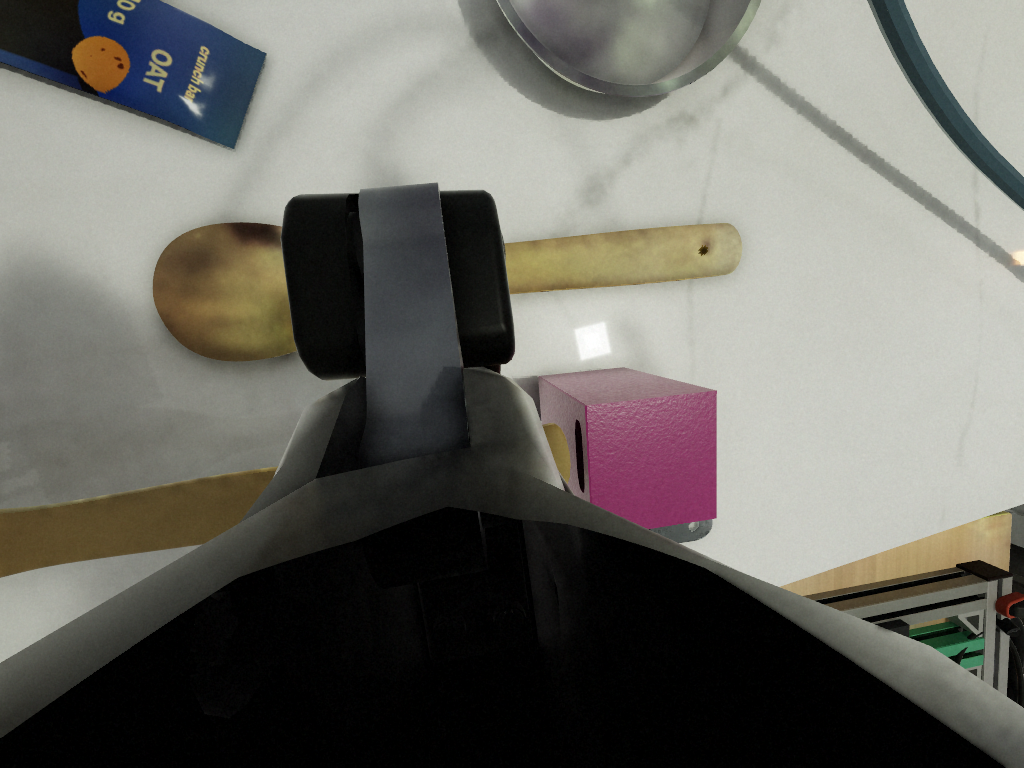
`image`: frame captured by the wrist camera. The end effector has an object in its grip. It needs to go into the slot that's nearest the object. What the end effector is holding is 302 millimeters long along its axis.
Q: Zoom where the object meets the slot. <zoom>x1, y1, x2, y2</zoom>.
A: <zoom>500, 400, 640, 540</zoom>
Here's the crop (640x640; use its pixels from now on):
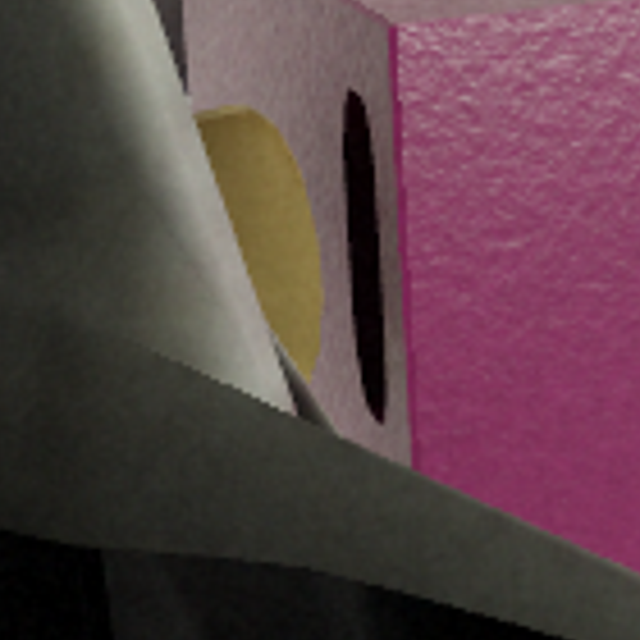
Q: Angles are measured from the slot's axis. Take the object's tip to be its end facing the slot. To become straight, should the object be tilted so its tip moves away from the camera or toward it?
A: It should be tilted so its tip moves away from the camera.
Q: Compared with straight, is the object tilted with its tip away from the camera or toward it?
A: It's tilted with its tip toward the camera.
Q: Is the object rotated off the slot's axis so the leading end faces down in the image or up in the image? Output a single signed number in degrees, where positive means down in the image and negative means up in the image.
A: -1
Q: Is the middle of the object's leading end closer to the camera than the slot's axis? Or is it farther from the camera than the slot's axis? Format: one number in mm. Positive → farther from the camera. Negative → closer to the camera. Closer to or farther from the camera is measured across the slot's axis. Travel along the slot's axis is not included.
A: -3.3
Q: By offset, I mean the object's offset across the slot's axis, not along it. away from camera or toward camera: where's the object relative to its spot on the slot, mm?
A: toward camera, 3.3 mm
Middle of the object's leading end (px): [312, 254]
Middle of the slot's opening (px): [364, 256]
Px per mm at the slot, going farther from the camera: 3.3
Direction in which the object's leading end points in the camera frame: [0.99, -0.13, 0.09]
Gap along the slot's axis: 5.0 mm
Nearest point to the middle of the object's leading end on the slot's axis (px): [303, 264]
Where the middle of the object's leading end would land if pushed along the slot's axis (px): [373, 246]
